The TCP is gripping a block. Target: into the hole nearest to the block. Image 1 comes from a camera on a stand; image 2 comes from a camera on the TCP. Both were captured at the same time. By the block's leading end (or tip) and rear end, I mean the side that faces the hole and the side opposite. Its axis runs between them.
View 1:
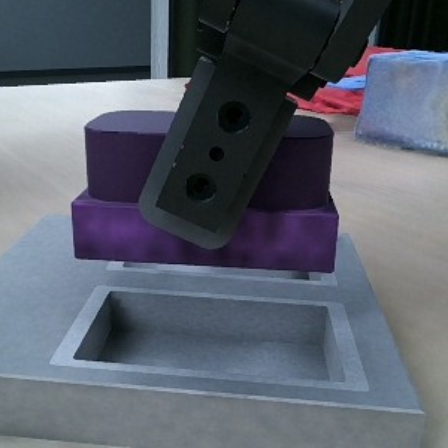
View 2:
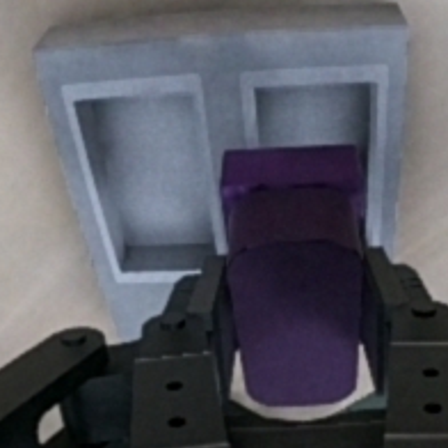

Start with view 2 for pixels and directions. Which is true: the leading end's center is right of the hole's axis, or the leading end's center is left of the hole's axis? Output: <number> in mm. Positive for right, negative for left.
-7.6
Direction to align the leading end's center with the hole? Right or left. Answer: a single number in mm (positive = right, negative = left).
7.6
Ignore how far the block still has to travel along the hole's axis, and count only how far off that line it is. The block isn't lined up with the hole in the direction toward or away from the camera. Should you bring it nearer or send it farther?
Nearer
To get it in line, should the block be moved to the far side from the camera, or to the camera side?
To the camera side, 2.5 mm.
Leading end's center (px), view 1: (207, 240)
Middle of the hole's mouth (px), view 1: (212, 330)
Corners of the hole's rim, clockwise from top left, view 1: (109, 290), (327, 306), (346, 382), (71, 359)
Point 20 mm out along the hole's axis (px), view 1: (215, 261)
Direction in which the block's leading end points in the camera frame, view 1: [-0.01, 0.95, 0.30]
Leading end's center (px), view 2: (293, 243)
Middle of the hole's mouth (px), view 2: (317, 183)
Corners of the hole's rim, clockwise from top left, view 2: (250, 87), (378, 81), (370, 262), (266, 267)
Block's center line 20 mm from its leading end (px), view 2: (296, 299)
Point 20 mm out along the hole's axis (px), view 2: (321, 228)
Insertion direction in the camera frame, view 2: [-0.05, -0.59, 0.80]
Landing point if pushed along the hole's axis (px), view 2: (291, 192)
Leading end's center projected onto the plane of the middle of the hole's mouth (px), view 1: (204, 314)
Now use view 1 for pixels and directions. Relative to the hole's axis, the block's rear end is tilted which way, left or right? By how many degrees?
1° left
